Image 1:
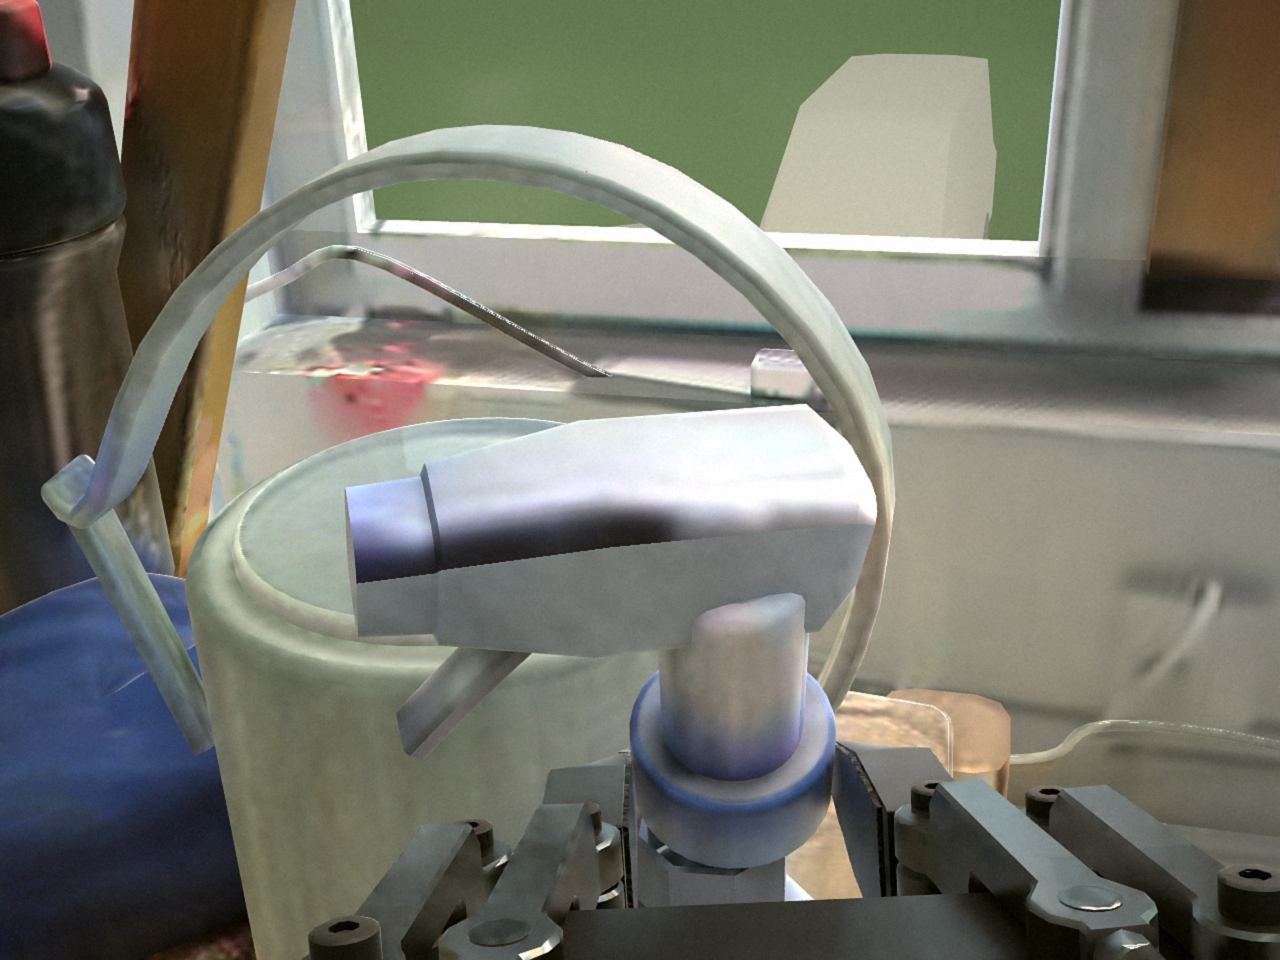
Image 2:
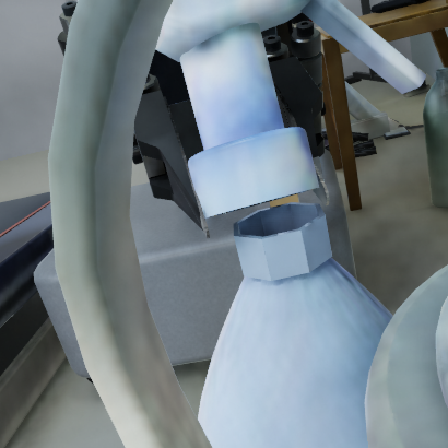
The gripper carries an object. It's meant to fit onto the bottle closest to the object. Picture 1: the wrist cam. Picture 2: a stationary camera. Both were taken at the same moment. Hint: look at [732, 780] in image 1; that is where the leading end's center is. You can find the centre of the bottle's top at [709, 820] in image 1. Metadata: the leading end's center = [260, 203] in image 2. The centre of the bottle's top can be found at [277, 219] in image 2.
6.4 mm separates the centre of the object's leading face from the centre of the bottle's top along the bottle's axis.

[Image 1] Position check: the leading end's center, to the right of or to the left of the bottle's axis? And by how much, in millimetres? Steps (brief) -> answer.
Leading end at [732, 780], bottle at [709, 820]
Gap along the axis ≈ 6.4 mm
Pushed straight on, it lands at [732, 811]
Its miss has a component of 22.8 px to the right
Scale that way ≈ 6.08 px/mm
Offset = 22.8 / 6.08 = 3.8 mm
Answer: Right, 3.8 mm
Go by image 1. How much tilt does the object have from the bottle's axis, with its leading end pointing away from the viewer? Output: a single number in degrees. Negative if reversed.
17
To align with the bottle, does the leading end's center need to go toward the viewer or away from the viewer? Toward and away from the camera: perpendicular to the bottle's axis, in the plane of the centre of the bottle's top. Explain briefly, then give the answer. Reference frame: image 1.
Image 1: leading end at [732, 780], bottle at [709, 820]
Image 2: leading end at [260, 203], bottle at [277, 219]
Let g be the gap along the axis, d the offset away from image 1's camera, and s the offset to the right in image 1
s ≈ 3.8 mm
In image 1 it looks 6.4 mm out along the axis: 0.76 g + 0.65 d - 0.01 s = 6.4
In image 2 it looks 5.2 mm out along the axis: 0.95 g - 0.32 d - 0.03 s = 5.2
Solving: g = 6.4 mm, d = 2.4 mm
Answer: Toward
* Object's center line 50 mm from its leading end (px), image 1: [732, 573]
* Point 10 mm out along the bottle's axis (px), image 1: [708, 771]
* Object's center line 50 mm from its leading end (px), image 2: [211, 11]
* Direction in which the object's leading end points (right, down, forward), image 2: [0.26, 0.95, 0.16]
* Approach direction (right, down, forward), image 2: [0.23, 0.87, 0.45]
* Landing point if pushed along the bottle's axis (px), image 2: [265, 225]
